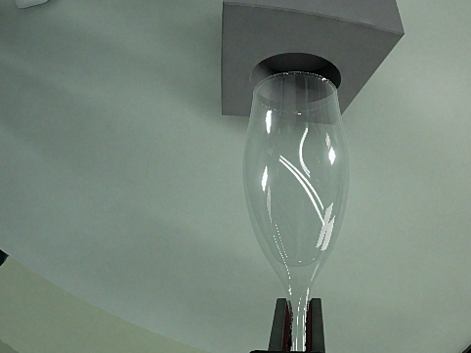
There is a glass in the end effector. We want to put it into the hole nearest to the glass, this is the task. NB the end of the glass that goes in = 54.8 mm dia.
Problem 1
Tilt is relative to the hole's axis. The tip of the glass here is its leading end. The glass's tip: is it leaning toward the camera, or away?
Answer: toward
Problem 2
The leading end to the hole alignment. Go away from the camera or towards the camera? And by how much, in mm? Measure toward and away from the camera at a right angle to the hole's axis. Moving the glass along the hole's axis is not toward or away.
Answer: away, 13 mm
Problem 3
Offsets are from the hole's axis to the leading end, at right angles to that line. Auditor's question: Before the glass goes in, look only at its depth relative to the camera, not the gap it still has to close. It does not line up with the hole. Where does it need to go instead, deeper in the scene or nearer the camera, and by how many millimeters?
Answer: Deeper in the scene, 13 mm
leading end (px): [295, 93]
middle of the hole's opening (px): [295, 81]
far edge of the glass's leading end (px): [295, 111]
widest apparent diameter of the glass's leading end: 84 px
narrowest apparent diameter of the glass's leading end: 41 px
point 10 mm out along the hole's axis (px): [295, 93]
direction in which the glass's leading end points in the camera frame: [-0.01, -0.98, 0.18]
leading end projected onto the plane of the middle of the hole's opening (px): [295, 69]
